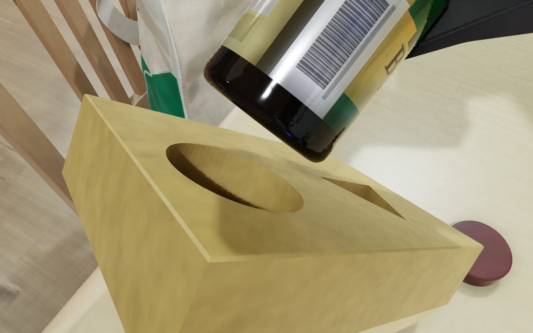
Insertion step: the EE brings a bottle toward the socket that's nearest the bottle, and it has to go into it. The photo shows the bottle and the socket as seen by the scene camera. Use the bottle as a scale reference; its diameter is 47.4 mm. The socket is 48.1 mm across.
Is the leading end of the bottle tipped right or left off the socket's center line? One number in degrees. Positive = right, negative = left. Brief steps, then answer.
Leading end at (259, 122)
30 mm back along its center line: (318, 44)
If it were straight, that would be at (298, 29)
The difference has a component of 24.7 px right
At about 3.28 px/mm, that's 24.7 / 3.28 = 7.5 mm
Its back end leans asin(7.5 / 30) = 14° that way, so its leading end points left
=> -14

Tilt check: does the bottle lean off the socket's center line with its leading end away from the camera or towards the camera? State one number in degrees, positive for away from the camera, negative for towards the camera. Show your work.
If it were straight, the bottle would be seen about 82° from end-on
It's seen about 89° from end-on
Its back end leans 89 - 82 = 7° away from the camera, so its leading end points towards the camera
=> -7

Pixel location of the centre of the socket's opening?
(237, 174)

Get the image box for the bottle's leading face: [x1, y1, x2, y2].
[200, 77, 316, 166]

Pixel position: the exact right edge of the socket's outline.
(304, 201)

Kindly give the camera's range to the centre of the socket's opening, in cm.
12.1 cm

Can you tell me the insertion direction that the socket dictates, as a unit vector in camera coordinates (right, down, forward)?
[-0.39, 0.89, 0.24]

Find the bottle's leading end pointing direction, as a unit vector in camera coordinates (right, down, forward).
[-0.61, 0.79, 0.10]

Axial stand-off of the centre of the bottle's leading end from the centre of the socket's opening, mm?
18.8 mm

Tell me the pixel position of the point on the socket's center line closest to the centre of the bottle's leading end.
(259, 122)

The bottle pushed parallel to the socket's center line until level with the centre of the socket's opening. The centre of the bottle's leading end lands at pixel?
(238, 174)
